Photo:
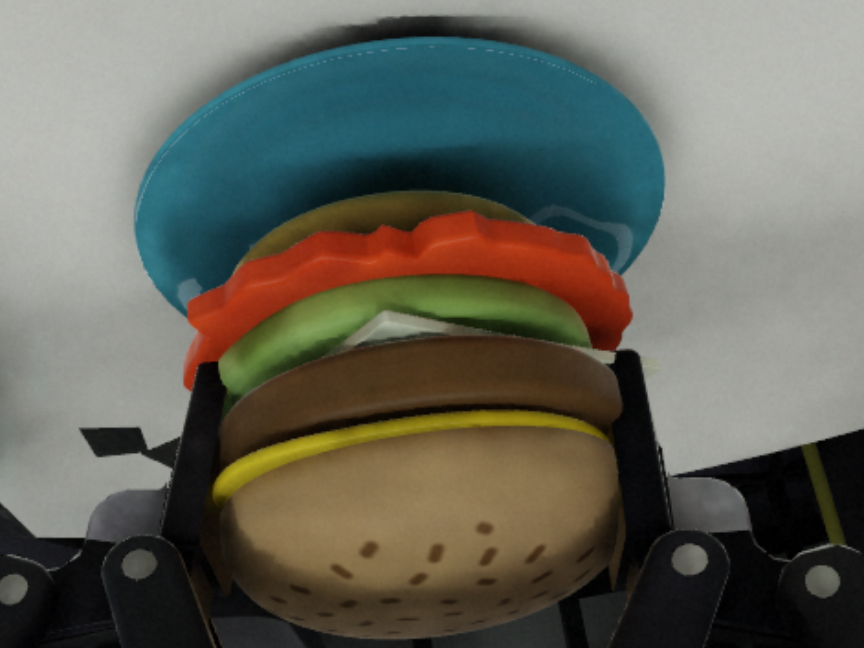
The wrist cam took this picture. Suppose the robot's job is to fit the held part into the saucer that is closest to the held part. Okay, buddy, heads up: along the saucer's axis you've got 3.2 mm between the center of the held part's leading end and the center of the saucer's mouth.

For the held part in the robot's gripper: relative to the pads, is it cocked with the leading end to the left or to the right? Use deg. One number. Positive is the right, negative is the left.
-7
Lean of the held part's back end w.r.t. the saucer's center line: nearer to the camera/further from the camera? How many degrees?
further, 1°
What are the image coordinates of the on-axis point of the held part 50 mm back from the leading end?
(424, 533)
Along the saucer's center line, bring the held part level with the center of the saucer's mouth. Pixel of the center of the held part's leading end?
(391, 266)
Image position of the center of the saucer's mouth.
(409, 240)
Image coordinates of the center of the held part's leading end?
(392, 280)
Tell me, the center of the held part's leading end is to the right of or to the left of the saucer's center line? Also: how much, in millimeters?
left, 4.2 mm
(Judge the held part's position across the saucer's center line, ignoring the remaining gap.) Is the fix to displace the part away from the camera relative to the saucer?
No
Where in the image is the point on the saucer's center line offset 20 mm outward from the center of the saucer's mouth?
(423, 333)
